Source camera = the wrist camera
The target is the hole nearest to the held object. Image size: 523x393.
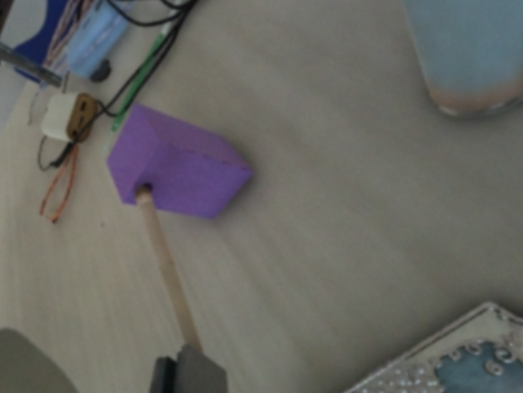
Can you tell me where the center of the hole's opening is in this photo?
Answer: [145, 190]
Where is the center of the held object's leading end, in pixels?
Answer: [140, 188]
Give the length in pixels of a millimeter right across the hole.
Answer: 1.7
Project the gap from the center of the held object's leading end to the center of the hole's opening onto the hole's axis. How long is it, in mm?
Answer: 1 mm
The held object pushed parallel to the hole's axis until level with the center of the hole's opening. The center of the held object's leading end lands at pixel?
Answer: [139, 187]
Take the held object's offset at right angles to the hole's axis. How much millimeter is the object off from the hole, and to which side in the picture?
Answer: 2 mm to the left
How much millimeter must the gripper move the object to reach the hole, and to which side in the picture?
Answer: 2 mm to the right
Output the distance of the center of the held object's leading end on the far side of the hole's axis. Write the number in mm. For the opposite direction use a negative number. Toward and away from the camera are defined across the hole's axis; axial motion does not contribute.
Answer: -4
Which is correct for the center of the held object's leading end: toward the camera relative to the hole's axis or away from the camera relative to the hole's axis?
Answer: Toward
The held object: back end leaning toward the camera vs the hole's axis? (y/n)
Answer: No
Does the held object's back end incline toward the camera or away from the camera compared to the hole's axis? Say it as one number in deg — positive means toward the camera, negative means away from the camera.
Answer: -8
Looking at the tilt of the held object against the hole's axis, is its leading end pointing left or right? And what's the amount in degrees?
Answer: Right, 5 deg
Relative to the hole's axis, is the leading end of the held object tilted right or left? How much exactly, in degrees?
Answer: Right, 5 deg
